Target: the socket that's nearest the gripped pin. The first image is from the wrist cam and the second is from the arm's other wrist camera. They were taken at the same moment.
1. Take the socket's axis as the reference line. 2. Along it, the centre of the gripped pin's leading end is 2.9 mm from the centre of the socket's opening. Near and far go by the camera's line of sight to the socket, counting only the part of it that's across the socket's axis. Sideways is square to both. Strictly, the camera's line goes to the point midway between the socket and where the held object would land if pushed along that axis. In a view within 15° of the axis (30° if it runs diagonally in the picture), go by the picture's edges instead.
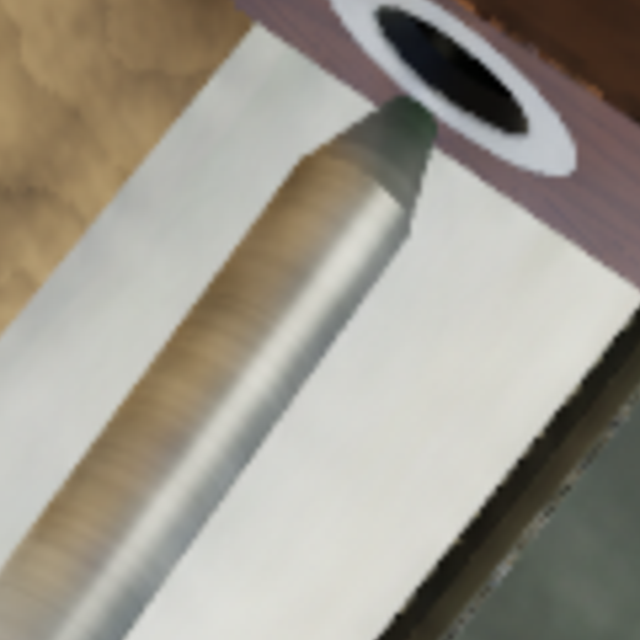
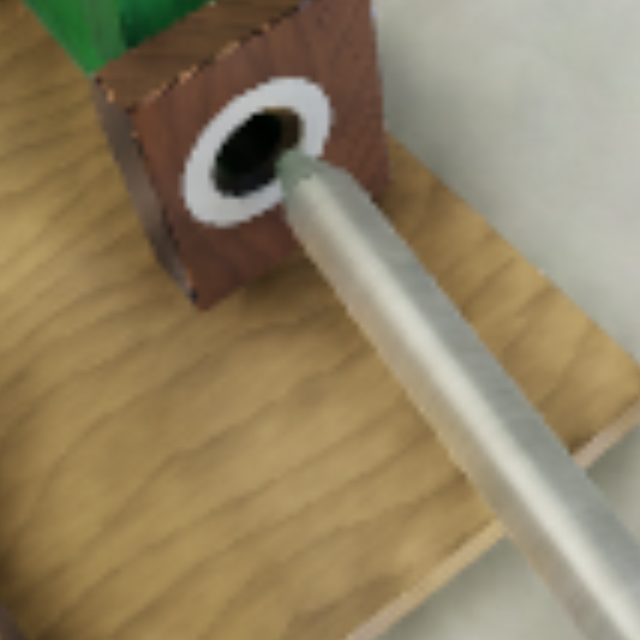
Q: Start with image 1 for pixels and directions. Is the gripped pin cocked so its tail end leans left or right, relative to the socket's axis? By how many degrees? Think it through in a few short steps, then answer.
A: Leading end at (417, 110)
30 mm back along its center line: (165, 460)
If it were straight, that would be at (137, 452)
The difference has a component of 26.0 px right
At about 15.23 px/mm, that's 26.0 / 15.23 = 1.7 mm
Its tail end leans asin(1.7 / 30) = 3° that way, so its leading end points left
Final answer: 3° right
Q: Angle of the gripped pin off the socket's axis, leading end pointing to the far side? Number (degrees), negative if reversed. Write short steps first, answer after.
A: If it were straight, the gripped pin would be seen about 76° from end-on
It's seen about 66° from end-on
Its tail end leans 76 - 66 = 10° to the near side, so its leading end points to the far side
Final answer: 10
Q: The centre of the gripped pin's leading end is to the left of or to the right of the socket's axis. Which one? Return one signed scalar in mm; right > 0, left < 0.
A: -0.1
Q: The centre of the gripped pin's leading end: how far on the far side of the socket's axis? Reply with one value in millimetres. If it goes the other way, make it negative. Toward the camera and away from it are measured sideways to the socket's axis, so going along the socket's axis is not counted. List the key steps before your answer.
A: Image 1: leading end at (417, 110), socket at (451, 70)
Image 2: leading end at (290, 159), socket at (257, 152)
Let g be the gap along the axis, d the offset away from image 1's camera, and s the offset to the right in image 1
s ≈ -0.1 mm
In image 1 it looks 3.5 mm out along the axis: 0.96 g + 0.27 d = 3.5
In image 2 it looks 2.1 mm across the axis (right is positive): 0.82 d + 0.58 s = 2.1
Solving: g = 2.9 mm, d = 2.6 mm
Final answer: 2.6
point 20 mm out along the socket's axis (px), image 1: (263, 301)
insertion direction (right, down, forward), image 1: [0.63, -0.77, 0.07]
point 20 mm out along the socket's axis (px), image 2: (363, 259)
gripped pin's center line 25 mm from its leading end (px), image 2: (396, 302)
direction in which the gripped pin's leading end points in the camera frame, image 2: [-0.50, -0.64, 0.58]
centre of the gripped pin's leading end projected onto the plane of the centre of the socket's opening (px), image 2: (276, 145)
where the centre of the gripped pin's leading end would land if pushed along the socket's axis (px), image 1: (443, 78)
